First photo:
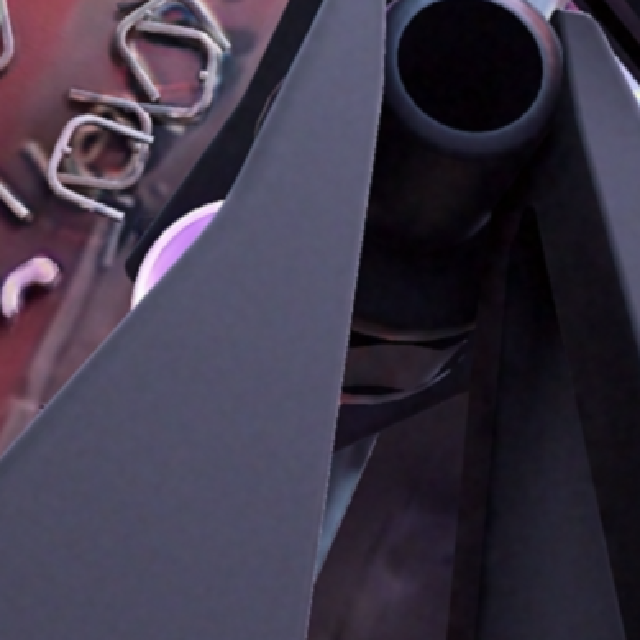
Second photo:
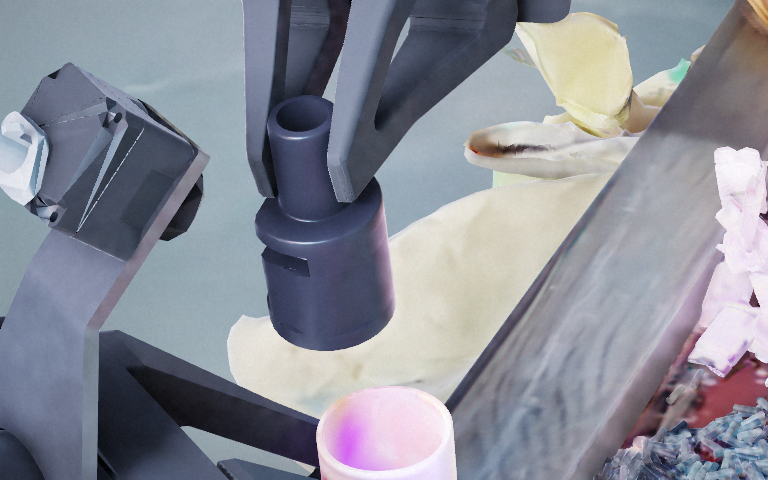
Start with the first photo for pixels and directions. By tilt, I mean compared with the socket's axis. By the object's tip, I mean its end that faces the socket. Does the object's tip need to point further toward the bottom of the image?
No
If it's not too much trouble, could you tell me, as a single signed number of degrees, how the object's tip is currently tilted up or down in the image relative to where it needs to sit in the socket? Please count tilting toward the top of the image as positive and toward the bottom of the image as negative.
-6.4°
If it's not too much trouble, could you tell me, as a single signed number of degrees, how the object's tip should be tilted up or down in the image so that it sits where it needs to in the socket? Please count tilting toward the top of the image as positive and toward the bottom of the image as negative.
+6.4°
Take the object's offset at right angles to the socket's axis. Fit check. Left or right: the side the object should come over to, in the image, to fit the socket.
Left
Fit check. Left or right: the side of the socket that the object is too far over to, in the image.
Right
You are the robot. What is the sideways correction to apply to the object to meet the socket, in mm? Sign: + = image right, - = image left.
-8 mm
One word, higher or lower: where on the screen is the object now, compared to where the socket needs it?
lower
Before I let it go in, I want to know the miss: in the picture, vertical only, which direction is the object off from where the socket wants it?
Down
